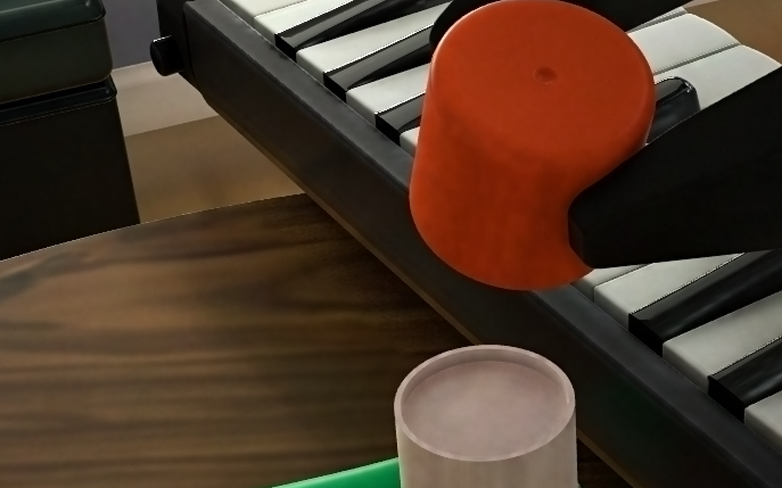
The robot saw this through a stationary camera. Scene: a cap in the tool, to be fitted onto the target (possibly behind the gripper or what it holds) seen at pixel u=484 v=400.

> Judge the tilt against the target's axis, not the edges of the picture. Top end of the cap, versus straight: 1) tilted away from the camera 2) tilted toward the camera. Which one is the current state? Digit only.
2
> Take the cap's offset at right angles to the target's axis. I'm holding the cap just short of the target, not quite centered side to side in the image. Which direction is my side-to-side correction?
Leftward.
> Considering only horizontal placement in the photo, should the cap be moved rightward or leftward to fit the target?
It should be moved leftward.
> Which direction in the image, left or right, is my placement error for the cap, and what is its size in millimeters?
Right, 5 mm
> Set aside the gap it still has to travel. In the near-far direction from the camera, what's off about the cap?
It's too far from the camera.
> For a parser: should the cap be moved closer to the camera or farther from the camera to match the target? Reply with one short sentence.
It should be moved closer to the camera.
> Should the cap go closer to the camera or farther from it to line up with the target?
Closer
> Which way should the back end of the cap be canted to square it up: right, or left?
It should be canted left.
